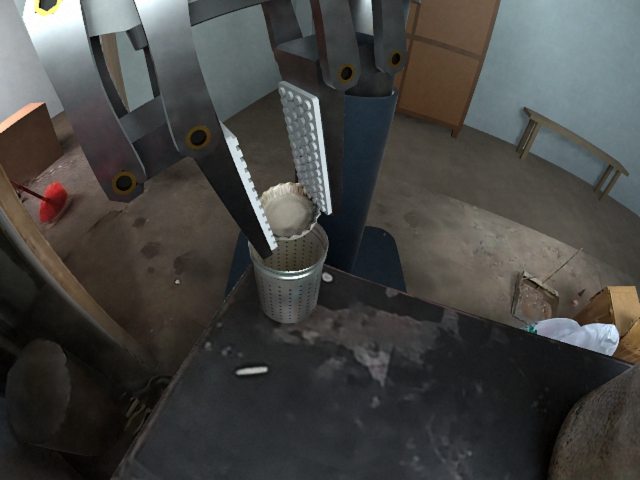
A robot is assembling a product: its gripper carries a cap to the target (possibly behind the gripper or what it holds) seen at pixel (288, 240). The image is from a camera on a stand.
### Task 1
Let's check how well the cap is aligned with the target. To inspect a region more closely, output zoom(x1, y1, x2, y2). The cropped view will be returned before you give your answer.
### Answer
zoom(230, 170, 360, 300)
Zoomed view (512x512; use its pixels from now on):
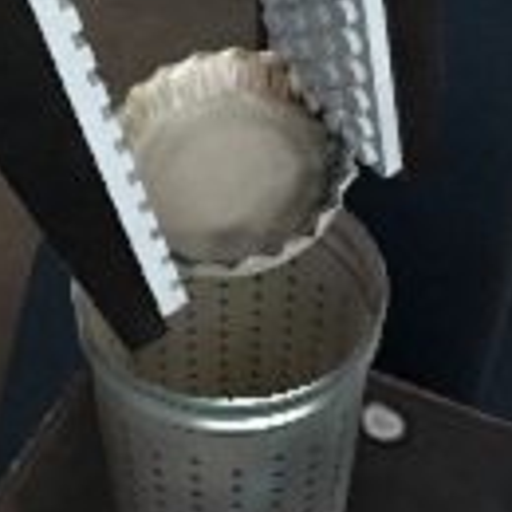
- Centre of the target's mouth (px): (230, 276)
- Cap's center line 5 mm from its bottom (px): (225, 155)
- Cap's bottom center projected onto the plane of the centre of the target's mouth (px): (230, 277)
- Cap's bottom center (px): (232, 182)

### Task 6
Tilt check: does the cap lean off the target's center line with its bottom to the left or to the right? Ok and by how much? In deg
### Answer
9 deg right

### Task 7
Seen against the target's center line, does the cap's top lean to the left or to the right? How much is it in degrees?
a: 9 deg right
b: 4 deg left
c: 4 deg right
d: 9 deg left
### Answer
d
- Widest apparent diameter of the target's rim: 306 px
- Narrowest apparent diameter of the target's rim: 227 px
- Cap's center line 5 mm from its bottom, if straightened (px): (232, 148)

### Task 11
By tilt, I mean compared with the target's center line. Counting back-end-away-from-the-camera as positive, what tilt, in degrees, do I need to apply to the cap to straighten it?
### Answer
11 degrees

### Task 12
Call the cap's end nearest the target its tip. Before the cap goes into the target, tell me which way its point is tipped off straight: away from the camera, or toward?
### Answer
Away
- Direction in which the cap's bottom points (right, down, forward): [0.06, 0.51, 0.86]
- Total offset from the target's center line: 0 mm
